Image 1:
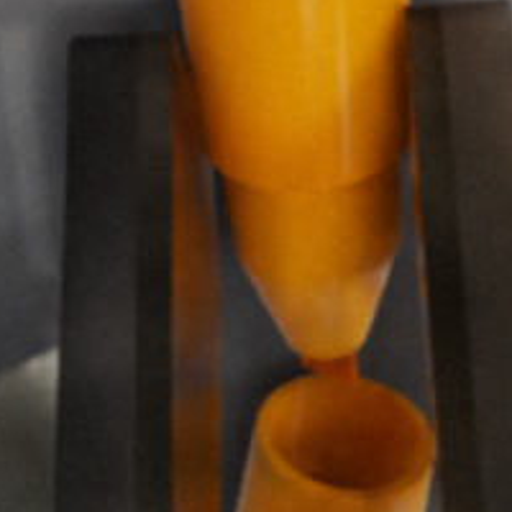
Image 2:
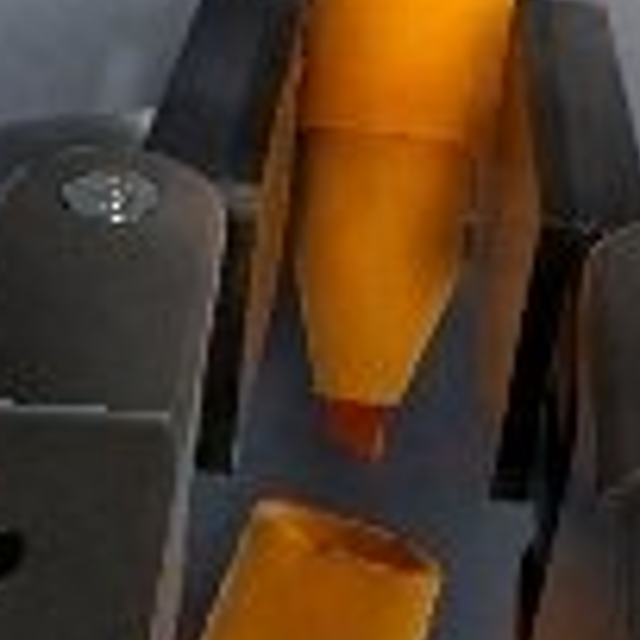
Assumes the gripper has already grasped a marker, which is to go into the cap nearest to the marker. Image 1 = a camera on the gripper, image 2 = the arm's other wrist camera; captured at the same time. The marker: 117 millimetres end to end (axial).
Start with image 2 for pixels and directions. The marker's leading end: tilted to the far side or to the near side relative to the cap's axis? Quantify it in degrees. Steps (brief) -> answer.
If it were straight, the marker would be seen about 82° from end-on
It's seen about 80° from end-on
Its tail end leans 82 - 80 = 2° to the near side, so its leading end points to the far side
Answer: 2° to the far side
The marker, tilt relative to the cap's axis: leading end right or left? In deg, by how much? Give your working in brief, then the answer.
Leading end at (356, 459)
30 mm back along its center line: (407, 93)
If it were straight, that would be at (477, 111)
The difference has a component of 71.7 px left
At about 11.9 px/mm, that's 71.7 / 11.9 = 6.0 mm
Its tail end leans asin(6.0 / 30) = 12° that way, so its leading end points right
Answer: 12° right
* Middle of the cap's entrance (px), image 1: (345, 433)
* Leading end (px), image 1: (337, 378)
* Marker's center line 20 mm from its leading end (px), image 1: (320, 192)
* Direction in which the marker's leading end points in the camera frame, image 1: [0.11, 0.84, 0.54]
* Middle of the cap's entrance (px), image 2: (349, 537)
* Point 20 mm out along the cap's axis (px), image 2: (432, 298)
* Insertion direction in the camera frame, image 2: [-0.33, 0.93, -0.14]
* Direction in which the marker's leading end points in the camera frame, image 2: [-0.13, 0.99, -0.10]
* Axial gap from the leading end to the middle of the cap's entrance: 5.8 mm
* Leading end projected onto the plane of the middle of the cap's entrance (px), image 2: (331, 530)
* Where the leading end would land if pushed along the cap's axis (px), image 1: (328, 427)
